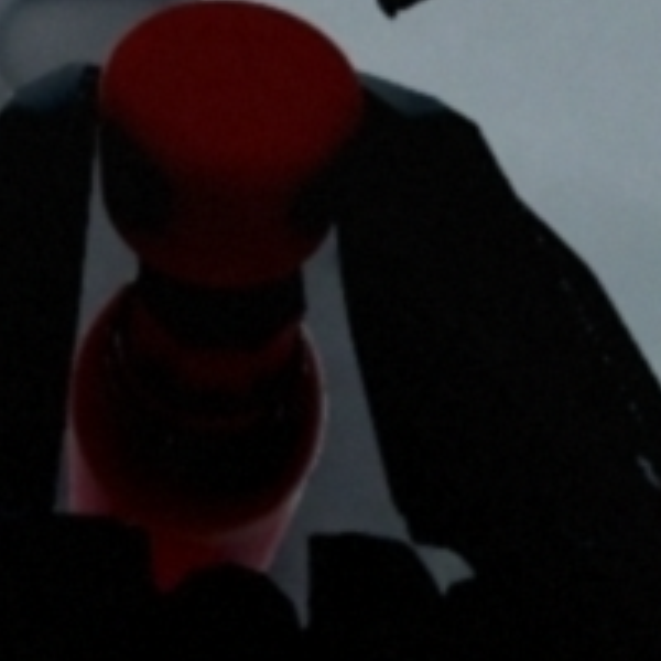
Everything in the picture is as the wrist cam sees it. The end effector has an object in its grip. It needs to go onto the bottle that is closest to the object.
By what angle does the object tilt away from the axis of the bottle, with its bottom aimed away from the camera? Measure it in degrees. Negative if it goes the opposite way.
1.1
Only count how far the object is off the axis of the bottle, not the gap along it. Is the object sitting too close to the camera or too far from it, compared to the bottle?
Too far
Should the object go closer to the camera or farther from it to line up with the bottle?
Closer
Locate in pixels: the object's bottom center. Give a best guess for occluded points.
(218, 183)
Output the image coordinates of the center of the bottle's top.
(220, 269)
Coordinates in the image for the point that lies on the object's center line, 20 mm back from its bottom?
(233, 74)
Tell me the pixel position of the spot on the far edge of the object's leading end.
(234, 101)
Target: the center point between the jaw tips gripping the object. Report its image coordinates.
(219, 81)
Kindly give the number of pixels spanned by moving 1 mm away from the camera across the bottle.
6.1
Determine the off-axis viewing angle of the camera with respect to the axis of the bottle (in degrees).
33.6°
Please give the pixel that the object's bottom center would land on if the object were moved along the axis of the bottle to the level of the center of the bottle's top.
(205, 254)
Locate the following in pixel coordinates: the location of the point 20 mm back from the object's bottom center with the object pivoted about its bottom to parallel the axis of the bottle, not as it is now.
(236, 72)
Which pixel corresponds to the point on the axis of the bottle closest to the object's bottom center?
(234, 199)
